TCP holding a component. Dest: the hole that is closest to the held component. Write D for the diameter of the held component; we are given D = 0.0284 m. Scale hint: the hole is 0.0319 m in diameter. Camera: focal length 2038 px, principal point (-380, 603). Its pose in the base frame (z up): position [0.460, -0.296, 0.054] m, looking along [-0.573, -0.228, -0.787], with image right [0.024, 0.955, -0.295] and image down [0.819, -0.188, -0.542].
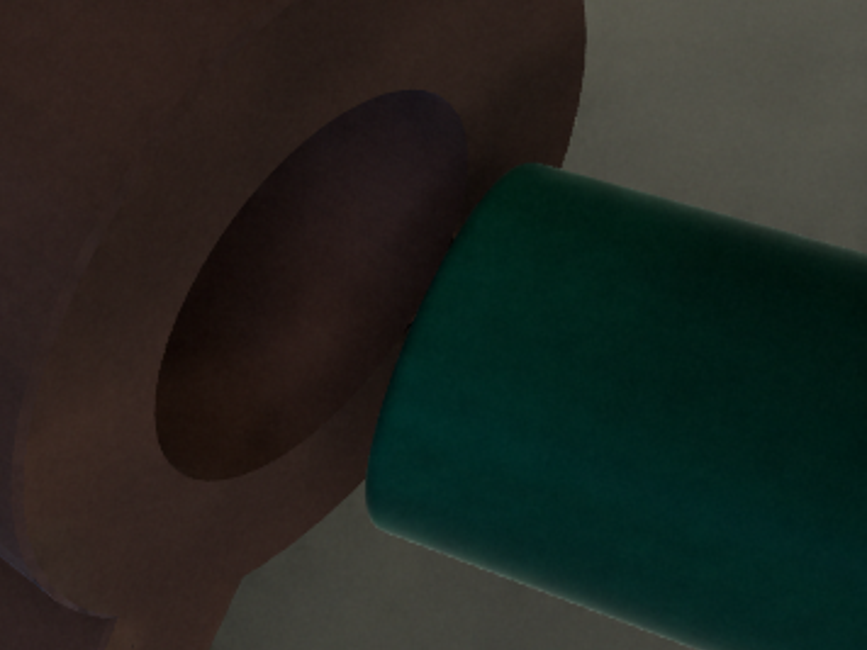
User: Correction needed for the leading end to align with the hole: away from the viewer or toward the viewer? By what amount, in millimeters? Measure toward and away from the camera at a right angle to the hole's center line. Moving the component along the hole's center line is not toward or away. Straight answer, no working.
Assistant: toward, 8.1 mm

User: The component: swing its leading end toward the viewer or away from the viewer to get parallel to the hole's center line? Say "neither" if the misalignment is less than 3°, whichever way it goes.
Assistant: away

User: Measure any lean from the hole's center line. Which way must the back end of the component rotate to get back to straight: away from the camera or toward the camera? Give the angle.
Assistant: Toward the camera, 11°

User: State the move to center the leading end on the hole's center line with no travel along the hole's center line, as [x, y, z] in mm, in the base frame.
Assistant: [3.3, -4.7, 5.9]

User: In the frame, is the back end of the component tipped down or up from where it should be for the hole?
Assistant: up

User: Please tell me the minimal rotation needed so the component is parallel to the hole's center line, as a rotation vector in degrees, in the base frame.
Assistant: [2, -2, -16]

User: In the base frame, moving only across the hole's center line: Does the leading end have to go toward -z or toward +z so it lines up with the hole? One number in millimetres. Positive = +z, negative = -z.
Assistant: +5.9

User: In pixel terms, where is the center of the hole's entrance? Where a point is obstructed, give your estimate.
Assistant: (314, 295)

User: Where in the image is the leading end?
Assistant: (447, 347)

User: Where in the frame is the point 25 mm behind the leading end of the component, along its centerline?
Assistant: (809, 466)

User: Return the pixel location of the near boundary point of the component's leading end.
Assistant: (411, 314)

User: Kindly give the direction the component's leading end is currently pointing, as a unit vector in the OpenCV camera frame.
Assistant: [-0.78, -0.38, 0.50]

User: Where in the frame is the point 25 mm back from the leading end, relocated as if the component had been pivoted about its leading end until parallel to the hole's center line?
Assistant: (754, 529)

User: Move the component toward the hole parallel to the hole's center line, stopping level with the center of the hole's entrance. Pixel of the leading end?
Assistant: (370, 301)
